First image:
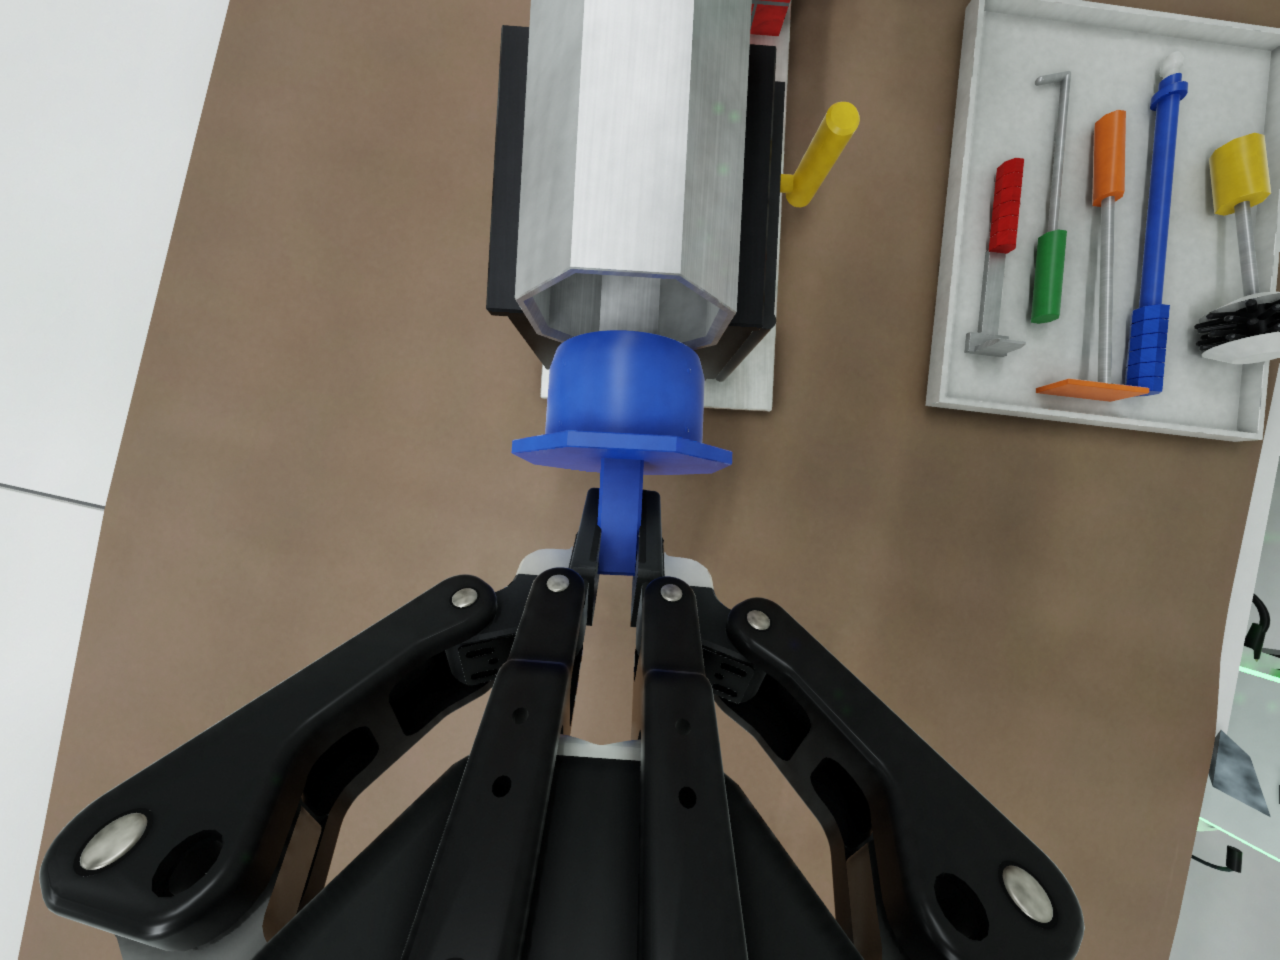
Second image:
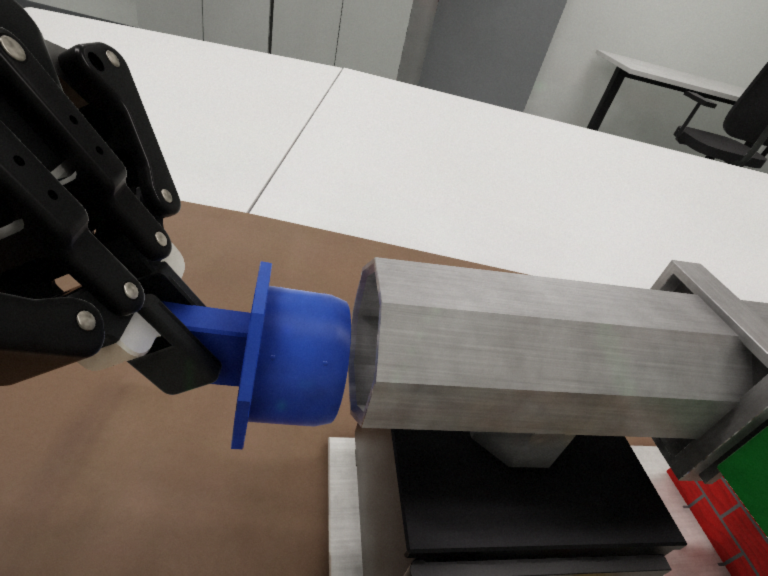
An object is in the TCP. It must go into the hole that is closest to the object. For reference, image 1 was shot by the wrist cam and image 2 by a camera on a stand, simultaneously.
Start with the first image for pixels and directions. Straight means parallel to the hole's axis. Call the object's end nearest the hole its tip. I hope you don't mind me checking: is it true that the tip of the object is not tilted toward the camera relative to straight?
Yes

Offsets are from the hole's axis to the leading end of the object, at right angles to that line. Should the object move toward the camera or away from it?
toward

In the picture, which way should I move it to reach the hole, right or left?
left

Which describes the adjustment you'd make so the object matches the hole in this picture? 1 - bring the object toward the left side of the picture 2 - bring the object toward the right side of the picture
1
